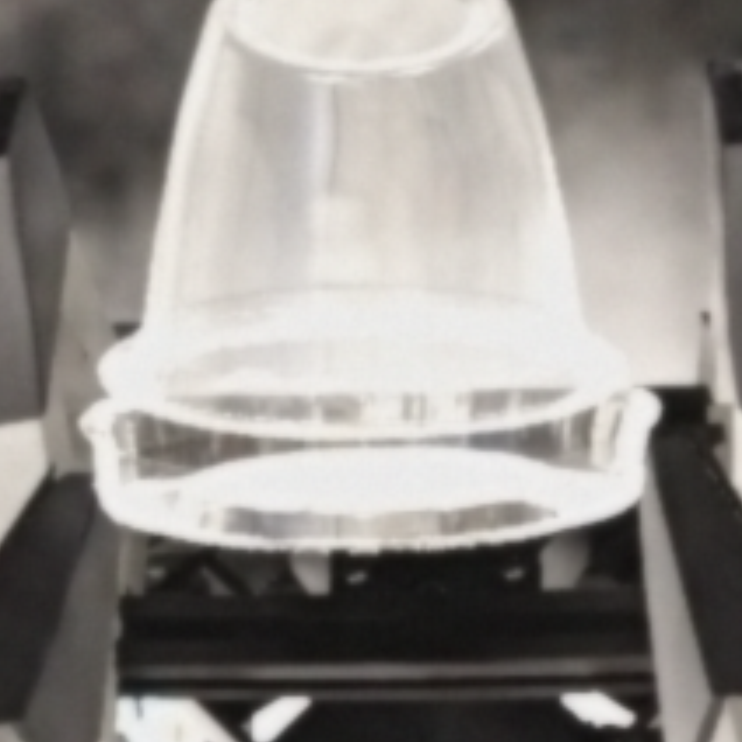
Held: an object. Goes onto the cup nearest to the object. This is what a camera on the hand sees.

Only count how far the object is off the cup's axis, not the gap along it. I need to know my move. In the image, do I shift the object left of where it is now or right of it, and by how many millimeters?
Left of it, 0.6 mm
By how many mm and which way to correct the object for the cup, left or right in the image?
0.6 mm left
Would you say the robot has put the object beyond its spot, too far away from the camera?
No
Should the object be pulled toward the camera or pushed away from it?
pushed
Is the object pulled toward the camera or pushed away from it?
pulled
